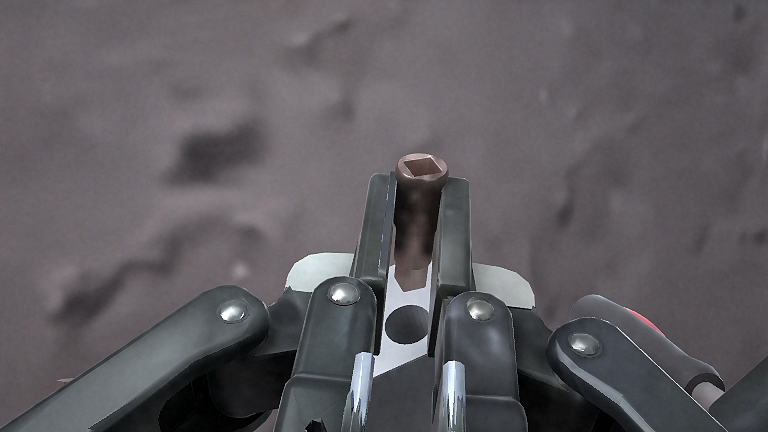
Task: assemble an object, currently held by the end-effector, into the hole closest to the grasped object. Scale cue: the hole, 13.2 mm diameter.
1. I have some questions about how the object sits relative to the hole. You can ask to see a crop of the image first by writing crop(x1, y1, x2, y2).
crop(250, 112, 570, 432)
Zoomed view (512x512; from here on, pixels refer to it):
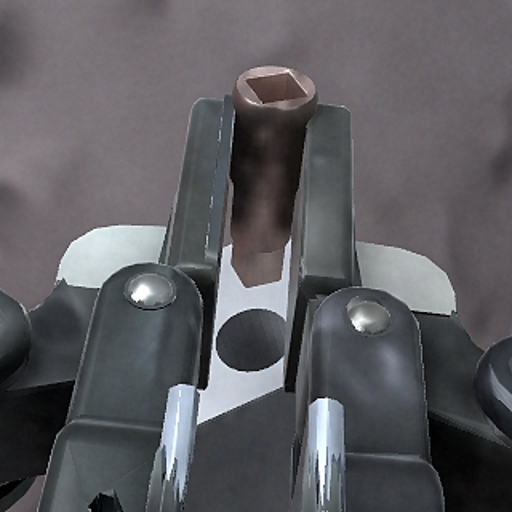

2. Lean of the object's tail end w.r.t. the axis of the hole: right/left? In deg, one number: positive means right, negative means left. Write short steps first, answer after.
Leading end at [255, 273]
30 mm back along its center line: [273, 110]
If it were straight, that would be at [216, 136]
The difference has a component of 62.4 px right
At about 7.23 px/mm, that's 62.4 / 7.23 = 8.6 mm
Its tail end leans asin(8.6 / 30) = 17° that way, so its leading end points left
So: +17

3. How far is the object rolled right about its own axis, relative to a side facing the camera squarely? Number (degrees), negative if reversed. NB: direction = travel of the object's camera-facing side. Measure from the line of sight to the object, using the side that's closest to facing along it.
+27

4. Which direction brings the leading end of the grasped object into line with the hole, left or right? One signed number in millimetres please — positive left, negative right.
+3.5

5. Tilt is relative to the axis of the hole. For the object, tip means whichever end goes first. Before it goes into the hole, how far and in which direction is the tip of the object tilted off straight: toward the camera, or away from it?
7° toward the camera

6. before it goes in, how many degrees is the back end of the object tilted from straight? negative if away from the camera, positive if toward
-7°

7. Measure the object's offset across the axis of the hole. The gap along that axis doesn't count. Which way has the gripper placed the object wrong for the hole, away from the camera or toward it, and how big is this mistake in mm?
Toward the camera, 4.1 mm.

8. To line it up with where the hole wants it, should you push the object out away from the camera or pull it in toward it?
Push out
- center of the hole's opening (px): [253, 339]
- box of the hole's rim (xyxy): [215, 308, 291, 372]
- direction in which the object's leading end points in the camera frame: [-0.06, 0.81, 0.58]
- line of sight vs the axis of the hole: 37°
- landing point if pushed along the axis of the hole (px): [278, 352]
